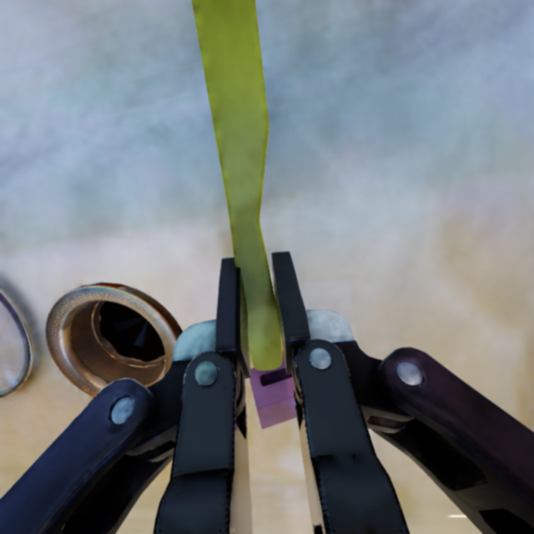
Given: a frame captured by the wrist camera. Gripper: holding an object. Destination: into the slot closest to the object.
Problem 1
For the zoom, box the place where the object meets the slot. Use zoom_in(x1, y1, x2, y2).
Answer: zoom_in(200, 280, 360, 440)
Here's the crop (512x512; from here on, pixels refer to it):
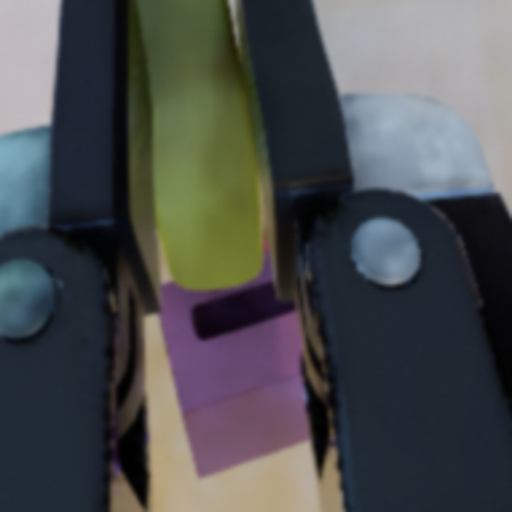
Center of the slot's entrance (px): (245, 307)
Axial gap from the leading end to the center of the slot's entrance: 16.8 mm
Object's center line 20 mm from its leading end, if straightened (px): (206, 206)
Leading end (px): (218, 282)
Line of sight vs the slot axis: 28°
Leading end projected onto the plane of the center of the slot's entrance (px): (227, 335)

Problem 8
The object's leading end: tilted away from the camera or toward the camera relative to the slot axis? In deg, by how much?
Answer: 3° toward

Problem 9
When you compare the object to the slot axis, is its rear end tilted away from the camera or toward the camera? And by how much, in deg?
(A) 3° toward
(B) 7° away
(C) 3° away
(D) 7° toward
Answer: C

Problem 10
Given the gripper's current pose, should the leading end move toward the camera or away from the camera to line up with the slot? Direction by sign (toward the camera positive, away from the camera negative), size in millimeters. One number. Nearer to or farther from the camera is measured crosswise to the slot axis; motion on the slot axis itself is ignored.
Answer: -4.3

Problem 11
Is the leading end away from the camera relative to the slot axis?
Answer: No
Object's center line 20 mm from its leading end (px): (206, 198)

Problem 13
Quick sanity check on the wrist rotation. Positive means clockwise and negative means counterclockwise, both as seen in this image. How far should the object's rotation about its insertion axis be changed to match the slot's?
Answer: -11°

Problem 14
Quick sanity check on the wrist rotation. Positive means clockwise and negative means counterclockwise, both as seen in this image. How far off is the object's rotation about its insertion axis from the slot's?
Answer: 11°
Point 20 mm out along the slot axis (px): (237, 242)
